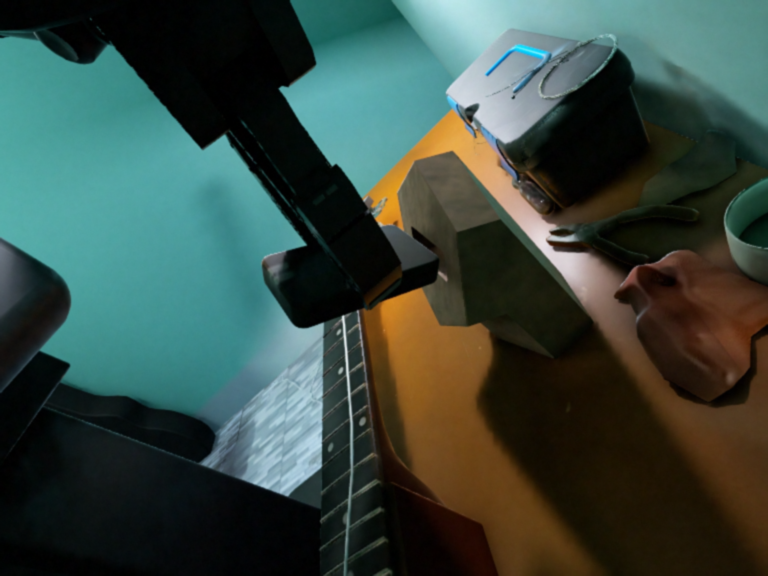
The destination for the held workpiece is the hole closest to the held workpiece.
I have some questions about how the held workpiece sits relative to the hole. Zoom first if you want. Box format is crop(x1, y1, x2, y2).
crop(220, 140, 520, 440)
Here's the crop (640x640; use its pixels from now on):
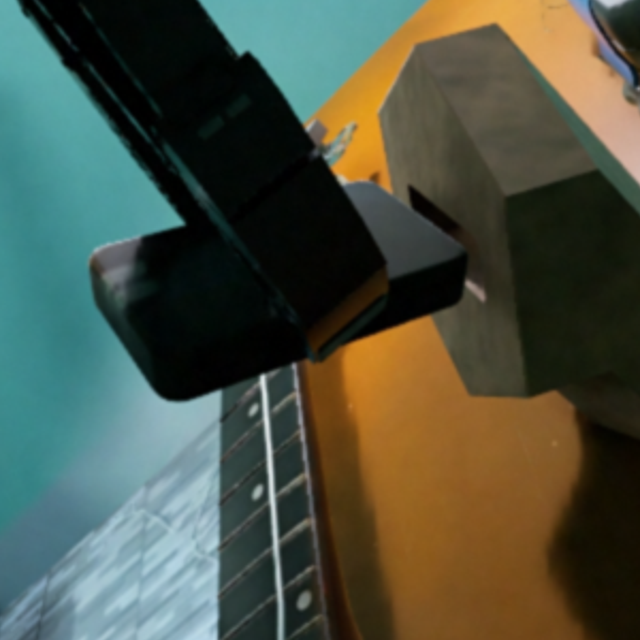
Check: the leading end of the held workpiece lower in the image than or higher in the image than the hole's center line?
higher
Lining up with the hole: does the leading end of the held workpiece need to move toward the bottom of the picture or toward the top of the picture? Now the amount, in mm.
down, 4 mm
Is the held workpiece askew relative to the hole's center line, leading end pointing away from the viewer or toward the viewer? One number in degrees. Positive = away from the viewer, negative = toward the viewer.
+18
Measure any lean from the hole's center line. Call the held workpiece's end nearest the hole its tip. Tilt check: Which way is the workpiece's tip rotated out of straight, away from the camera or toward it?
The tip is rotated 18° away from the camera.
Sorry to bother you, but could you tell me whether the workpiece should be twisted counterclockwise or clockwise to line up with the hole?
Counterclockwise
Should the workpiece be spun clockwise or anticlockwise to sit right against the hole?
anticlockwise
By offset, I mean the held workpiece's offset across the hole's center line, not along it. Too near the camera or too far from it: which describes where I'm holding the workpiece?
Too near the camera.
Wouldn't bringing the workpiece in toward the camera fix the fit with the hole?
No
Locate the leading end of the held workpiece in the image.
(418, 235)
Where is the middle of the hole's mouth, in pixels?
(443, 238)
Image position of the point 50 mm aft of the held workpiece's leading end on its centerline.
(289, 274)
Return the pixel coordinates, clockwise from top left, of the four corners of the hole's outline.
(406, 181), (477, 239), (486, 305), (416, 237)
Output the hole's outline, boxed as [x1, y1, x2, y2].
[406, 181, 486, 305]
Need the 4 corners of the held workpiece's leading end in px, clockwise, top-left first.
(375, 178), (473, 250), (466, 297), (372, 222)
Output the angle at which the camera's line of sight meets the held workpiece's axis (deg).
57°
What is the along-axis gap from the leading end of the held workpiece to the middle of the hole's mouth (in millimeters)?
10 mm
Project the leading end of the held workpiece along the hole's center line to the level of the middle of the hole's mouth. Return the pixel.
(447, 226)
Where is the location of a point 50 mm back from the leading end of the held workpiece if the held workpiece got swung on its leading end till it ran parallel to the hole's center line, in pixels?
(277, 277)
